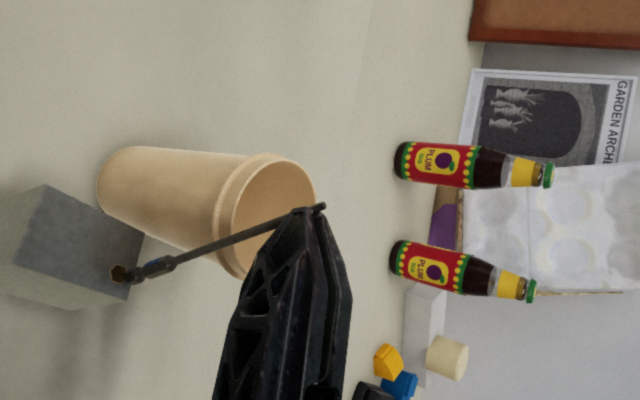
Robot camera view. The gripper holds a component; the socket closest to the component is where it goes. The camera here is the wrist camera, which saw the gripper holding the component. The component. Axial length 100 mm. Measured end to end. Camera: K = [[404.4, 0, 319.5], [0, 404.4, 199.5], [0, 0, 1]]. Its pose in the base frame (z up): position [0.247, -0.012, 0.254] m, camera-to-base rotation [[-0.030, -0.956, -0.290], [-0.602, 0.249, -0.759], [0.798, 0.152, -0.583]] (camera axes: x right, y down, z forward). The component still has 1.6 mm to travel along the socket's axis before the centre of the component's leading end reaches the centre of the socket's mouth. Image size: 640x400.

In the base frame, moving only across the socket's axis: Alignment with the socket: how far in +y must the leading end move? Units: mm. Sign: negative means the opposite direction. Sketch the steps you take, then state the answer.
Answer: Move down in the image ≈ -2.6 mm, along [-0.91, 0.19, 0.36]
Move away from the camera ≈ -4.0 mm, along [-0.27, -0.94, -0.19]
y: -2.6 × 0.19 + -4.0 × -0.94 = 3.3 mm
Final answer: 3.3

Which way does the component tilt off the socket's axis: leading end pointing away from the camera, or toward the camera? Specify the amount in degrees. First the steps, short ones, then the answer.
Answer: Leading end at (130, 277)
50 mm back along its center line: (214, 246)
If it were straight, that would be at (220, 260)
The difference has a component of 2.4 px toward the camera
At about 1.75 px/mm, that's 2.4 / 1.75 = 1.4 mm
Its rear end leans asin(1.4 / 50) = 2° that way, so its leading end points away from the camera
Final answer: Away, 2°

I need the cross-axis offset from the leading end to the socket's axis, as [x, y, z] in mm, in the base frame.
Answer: [3.5, 3.3, -0.2]

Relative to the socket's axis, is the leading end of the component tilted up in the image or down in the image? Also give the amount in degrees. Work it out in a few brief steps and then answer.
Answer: Leading end at (130, 277)
50 mm back along its center line: (214, 246)
If it were straight, that would be at (220, 260)
The difference has a component of 14.7 px up in the image
At about 2.63 px/mm, that's 14.7 / 2.63 = 5.6 mm
Its rear end leans asin(5.6 / 50) = 6° that way, so its leading end points down in the image
Final answer: Down, 6°

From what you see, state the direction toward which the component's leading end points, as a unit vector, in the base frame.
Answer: [-0.41, 0.26, -0.87]

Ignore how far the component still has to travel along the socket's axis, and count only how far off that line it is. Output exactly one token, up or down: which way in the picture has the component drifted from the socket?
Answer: down

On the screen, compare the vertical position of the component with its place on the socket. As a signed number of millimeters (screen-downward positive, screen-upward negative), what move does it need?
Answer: -2.6 mm

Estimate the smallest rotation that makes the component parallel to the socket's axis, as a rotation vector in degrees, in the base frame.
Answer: [0, -6, -2]

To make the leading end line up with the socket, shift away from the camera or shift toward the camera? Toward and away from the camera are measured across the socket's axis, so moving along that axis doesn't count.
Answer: Toward

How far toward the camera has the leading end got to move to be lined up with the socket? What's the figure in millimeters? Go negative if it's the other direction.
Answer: 4.0

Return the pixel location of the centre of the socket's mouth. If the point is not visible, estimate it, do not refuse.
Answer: (118, 273)

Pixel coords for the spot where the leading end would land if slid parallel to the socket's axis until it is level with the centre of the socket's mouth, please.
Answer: (128, 278)
